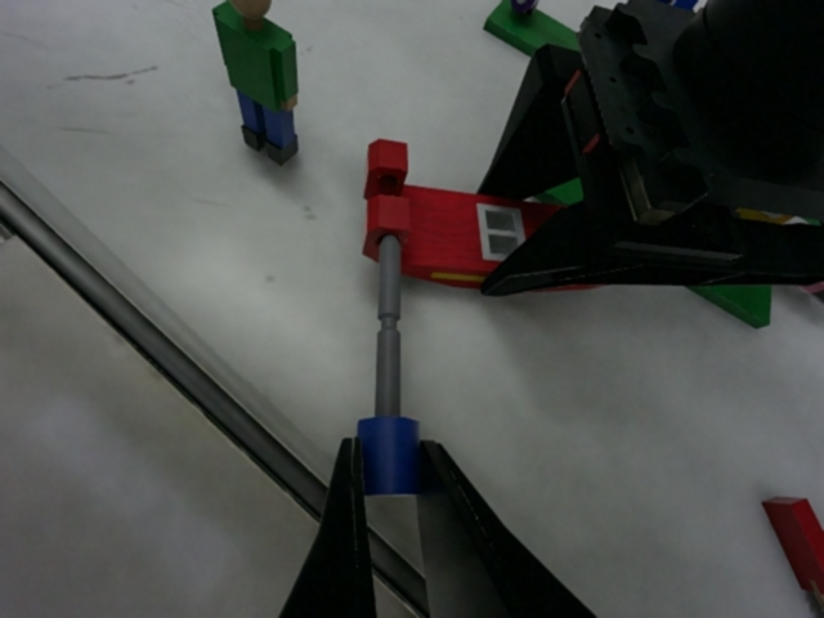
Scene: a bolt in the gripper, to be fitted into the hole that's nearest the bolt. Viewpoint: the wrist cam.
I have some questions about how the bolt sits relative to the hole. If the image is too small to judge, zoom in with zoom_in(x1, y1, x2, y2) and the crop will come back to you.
zoom_in(310, 160, 500, 350)
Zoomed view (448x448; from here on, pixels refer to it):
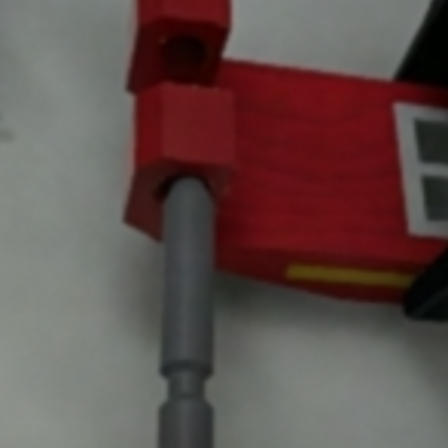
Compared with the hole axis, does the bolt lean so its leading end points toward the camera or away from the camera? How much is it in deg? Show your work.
If it were straight, the bolt would be seen about 58° from end-on
It's seen about 51° from end-on
Its rear end leans 58 - 51 = 7° toward the camera, so its leading end points away from the camera
Final answer: 7 deg away
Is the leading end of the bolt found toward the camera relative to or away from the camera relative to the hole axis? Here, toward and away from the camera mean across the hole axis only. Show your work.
Leading end at [189, 185], hole at [183, 54]
Gap along the axis ≈ 29.7 mm
Pushed straight in, it lands at [187, 41]
Its miss has a component of 13.5 px toward the camera
Scale that way ≈ 3.84 px/mm
Offset = 13.5 / 3.84 = 3.5 mm
Final answer: toward
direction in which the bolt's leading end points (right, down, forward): [-0.02, -0.88, 0.47]
